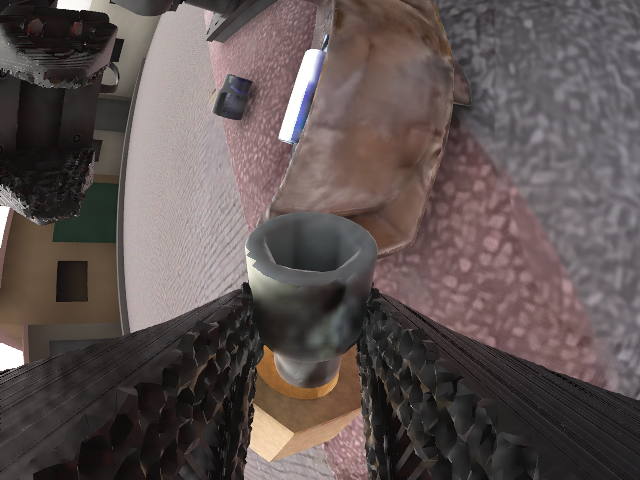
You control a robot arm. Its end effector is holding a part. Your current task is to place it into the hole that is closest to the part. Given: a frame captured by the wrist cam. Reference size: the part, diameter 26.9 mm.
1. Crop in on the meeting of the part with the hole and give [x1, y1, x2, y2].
[150, 130, 500, 480]
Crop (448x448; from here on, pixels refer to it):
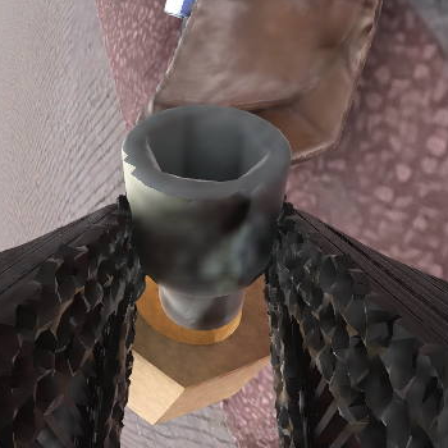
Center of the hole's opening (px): [188, 294]
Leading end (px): [201, 296]
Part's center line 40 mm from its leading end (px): [206, 155]
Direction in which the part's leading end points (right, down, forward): [-0.05, 0.85, 0.53]
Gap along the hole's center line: 11.0 mm
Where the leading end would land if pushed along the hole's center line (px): [186, 321]
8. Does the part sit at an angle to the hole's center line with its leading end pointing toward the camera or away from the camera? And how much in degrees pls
Away, 12 degrees
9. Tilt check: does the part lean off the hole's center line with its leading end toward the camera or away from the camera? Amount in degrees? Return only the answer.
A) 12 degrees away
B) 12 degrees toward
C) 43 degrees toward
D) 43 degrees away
A
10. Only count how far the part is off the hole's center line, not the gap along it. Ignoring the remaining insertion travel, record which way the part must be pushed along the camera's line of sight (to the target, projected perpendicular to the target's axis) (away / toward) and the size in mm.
Away, 8.4 mm
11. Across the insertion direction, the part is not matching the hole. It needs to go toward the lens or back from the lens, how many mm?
Back from the lens, 8.4 mm.
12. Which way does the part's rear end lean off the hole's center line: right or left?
Left
